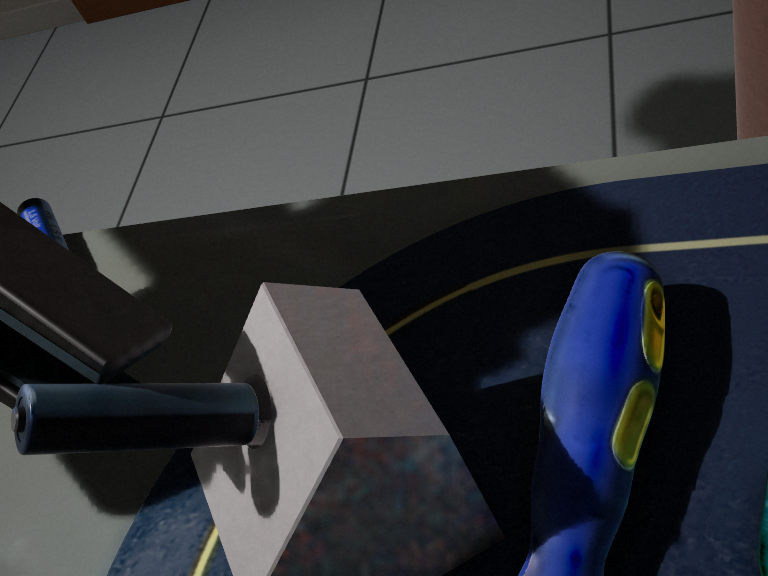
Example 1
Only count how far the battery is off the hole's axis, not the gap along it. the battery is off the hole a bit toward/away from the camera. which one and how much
toward, 2 mm

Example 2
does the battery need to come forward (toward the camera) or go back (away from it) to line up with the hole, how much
back, 2 mm
